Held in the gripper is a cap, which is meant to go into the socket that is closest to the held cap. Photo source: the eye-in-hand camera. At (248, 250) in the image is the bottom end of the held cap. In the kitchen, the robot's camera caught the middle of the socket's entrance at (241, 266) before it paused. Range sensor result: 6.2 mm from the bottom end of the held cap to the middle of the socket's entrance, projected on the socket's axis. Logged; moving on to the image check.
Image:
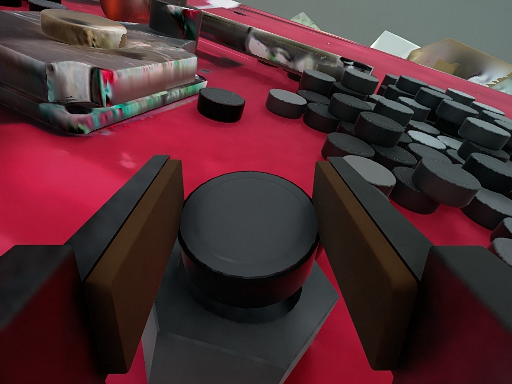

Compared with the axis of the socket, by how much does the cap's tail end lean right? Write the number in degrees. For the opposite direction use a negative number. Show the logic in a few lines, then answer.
Leading end at (248, 250)
10 mm back along its center line: (249, 226)
If it were straight, that would be at (258, 222)
The difference has a component of 7.2 px left
At about 3.98 px/mm, that's 7.2 / 3.98 = 1.8 mm
Its tail end leans asin(1.8 / 10) = 10° that way, so its leading end points right
Answer: -10
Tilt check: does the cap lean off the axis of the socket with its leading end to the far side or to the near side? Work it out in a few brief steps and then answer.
Leading end at (248, 250)
10 mm back along its center line: (249, 226)
If it were straight, that would be at (258, 222)
The difference has a component of 5.9 px to the near side
At about 2.42 px/mm, that's 5.9 / 2.42 = 2.4 mm
Its tail end leans asin(2.4 / 10) = 14° that way, so its leading end points to the far side
Answer: Far side
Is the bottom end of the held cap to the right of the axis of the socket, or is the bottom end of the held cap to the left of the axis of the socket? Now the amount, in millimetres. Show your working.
Leading end at (248, 250), socket at (241, 266)
Gap along the axis ≈ 6.2 mm
Pushed straight in, it lands at (243, 266)
Its miss has a component of 1.1 px right
Scale that way ≈ 3.58 px/mm
Offset = 1.1 / 3.58 = 0.3 mm
Answer: Right, 0.3 mm
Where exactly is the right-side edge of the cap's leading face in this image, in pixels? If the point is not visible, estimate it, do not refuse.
(311, 265)
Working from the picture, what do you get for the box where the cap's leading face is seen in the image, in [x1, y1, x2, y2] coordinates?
[184, 204, 312, 311]
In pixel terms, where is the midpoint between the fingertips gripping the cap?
(248, 187)
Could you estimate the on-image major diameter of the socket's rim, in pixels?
129 px
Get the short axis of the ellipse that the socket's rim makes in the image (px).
94 px
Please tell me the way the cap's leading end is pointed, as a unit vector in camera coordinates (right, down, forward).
[-0.03, 0.71, 0.70]
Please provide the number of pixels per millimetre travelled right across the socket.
3.6
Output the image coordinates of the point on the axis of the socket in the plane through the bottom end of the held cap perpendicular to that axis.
(247, 250)
